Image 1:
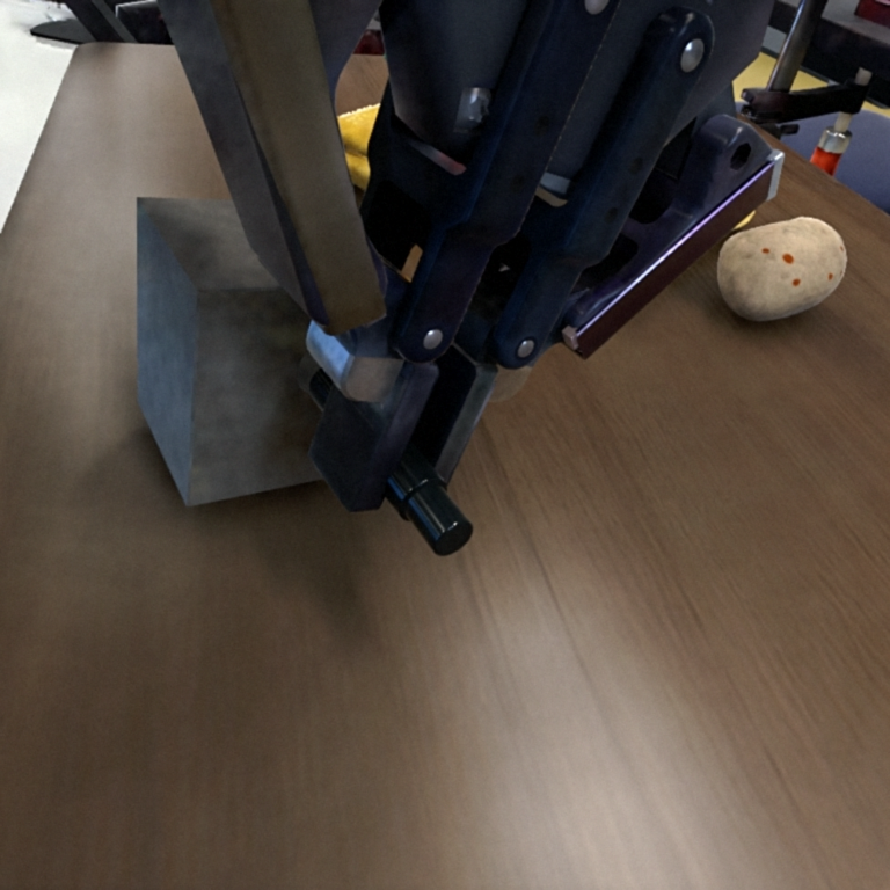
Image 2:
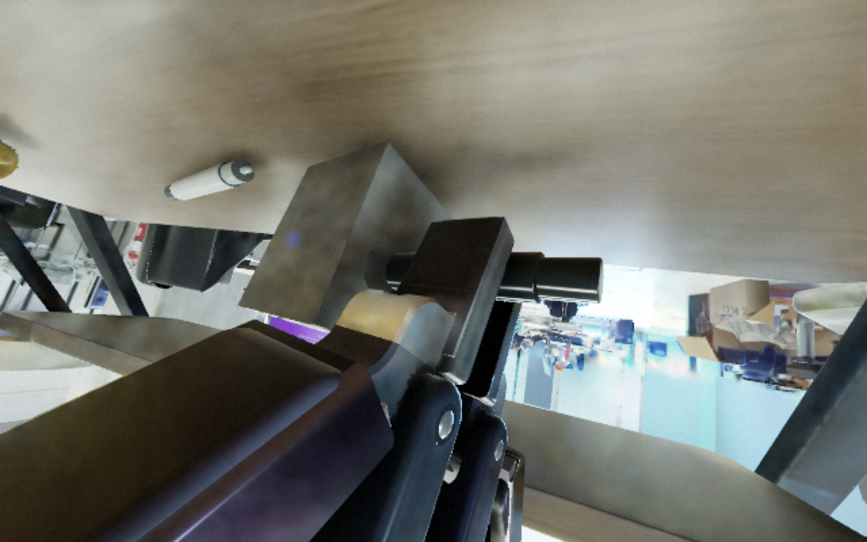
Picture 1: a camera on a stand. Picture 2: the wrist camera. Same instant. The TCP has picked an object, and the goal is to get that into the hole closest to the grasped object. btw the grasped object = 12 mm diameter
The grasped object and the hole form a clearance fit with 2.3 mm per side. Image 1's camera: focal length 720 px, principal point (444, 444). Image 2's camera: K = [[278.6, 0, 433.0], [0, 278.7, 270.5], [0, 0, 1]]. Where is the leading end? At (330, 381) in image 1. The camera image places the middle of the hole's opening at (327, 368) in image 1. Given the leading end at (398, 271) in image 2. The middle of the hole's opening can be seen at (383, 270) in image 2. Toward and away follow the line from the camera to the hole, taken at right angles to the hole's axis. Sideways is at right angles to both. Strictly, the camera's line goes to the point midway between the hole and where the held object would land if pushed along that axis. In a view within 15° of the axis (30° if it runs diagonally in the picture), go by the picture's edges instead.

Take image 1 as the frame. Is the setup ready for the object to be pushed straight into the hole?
Yes. It's lined up and straight, so guide it straight in.
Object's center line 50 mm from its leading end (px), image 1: (438, 518)
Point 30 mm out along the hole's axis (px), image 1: (384, 441)
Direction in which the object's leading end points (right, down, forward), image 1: [-0.53, -0.61, 0.58]
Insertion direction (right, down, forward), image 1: [-0.52, -0.62, 0.59]
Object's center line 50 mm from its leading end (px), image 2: (567, 279)
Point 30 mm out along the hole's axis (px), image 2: (463, 274)
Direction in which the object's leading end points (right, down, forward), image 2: [-0.81, -0.03, 0.59]
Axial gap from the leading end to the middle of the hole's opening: 5.1 mm
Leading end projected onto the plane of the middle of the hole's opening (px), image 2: (386, 271)
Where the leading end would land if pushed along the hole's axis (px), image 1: (322, 370)
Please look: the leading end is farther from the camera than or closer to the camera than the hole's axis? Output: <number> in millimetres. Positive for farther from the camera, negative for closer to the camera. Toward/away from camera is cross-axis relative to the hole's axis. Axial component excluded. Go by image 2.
+1.5
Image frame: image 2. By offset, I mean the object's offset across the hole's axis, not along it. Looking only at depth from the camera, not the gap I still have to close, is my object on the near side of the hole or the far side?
It's on the far side.
